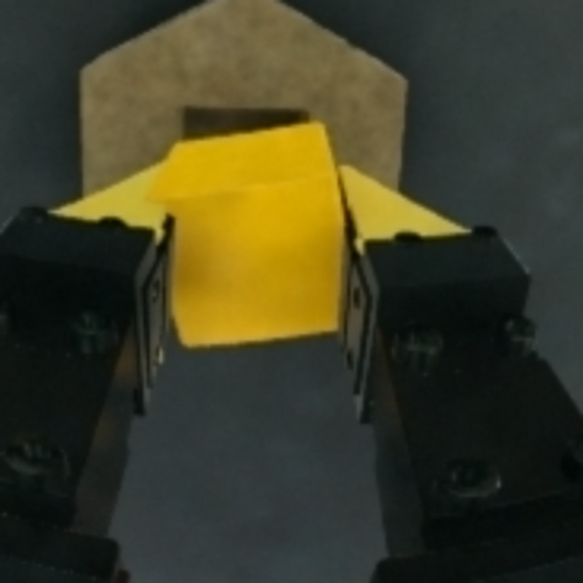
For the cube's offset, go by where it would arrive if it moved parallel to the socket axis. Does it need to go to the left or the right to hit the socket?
left
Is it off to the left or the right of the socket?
right
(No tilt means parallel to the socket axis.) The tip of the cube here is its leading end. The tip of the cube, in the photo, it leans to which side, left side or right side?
right
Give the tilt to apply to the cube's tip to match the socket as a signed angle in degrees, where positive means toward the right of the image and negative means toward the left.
-4°
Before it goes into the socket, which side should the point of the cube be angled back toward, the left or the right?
It should be angled back toward the left.
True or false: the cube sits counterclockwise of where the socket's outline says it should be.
True.
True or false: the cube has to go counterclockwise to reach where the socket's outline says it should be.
False.
